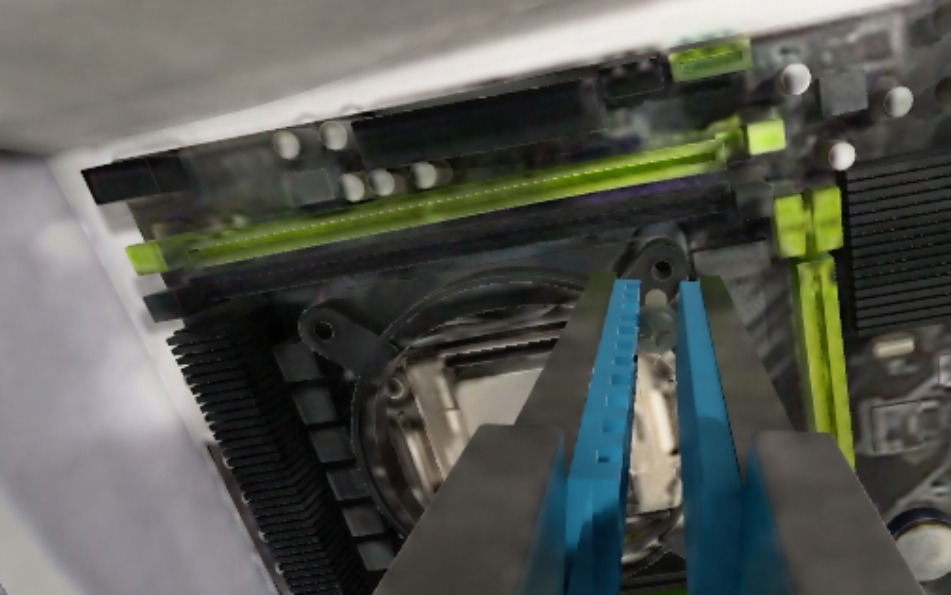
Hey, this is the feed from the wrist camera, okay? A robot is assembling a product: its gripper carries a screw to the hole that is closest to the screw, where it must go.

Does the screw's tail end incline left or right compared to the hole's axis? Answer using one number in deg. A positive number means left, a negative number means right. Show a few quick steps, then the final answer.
Leading end at x=656, y=298
10 mm back along its center line: x=655, y=320
If it were straight, that would be at x=654, y=316
The difference has a component of 0.6 px right
At about 5.91 px/mm, that's 0.6 / 5.91 = 0.1 mm
Its tail end leans asin(0.1 / 10) = 1° that way, so its leading end points left
=> -1
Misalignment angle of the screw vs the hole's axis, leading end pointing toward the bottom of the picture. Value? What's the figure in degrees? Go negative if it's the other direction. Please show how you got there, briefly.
Leading end at x=656, y=298
10 mm back along its center line: x=655, y=320
If it were straight, that would be at x=654, y=316
The difference has a component of 4.0 px toward the bottom of the picture
At about 5.58 px/mm, that's 4.0 / 5.58 = 0.7 mm
Its tail end leans asin(0.7 / 10) = 4° that way, so its leading end points toward the top of the picture
=> -4
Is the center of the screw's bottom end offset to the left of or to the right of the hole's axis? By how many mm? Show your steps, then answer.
Leading end at x=656, y=298, hole at x=662, y=270
Gap along the axis ≈ 18.8 mm
Pushed straight in, it lands at x=657, y=272
Its miss has a component of 4.5 px left
Scale that way ≈ 4.54 px/mm
Offset = 4.5 / 4.54 = 1.0 mm
=> left, 1.0 mm
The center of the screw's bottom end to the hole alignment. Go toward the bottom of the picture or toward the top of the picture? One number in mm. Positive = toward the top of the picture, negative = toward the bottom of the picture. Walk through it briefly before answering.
Leading end at x=656, y=298, hole at x=662, y=270
Gap along the axis ≈ 18.8 mm
Pushed straight in, it lands at x=657, y=272
Its miss has a component of 2.2 px toward the bottom of the picture
Scale that way ≈ 4.4 px/mm
Offset = 2.2 / 4.4 = 0.5 mm
=> 0.5
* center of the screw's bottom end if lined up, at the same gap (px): x=661, y=296
